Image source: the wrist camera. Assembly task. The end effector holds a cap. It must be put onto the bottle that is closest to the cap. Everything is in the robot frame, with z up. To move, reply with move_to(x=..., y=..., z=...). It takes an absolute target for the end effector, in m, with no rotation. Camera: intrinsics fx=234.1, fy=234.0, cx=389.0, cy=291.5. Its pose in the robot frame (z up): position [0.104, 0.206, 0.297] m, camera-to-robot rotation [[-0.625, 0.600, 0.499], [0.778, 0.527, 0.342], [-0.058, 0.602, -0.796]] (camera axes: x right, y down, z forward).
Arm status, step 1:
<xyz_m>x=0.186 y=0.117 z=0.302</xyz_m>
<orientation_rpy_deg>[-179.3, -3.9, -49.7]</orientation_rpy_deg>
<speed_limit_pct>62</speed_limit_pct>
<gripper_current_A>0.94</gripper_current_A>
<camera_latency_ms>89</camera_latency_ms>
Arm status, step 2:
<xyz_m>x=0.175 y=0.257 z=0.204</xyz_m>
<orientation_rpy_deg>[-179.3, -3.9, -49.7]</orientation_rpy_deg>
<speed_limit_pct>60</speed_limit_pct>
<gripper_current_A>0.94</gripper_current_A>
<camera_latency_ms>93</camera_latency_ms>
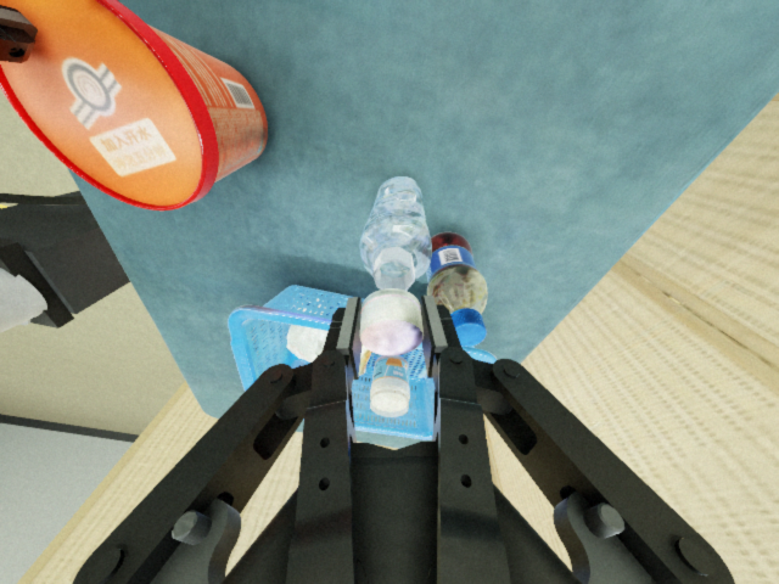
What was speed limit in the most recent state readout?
60%
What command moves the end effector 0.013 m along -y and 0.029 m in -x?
move_to(x=0.146, y=0.244, z=0.204)
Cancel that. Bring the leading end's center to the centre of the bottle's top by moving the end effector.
move_to(x=0.172, y=0.255, z=0.178)
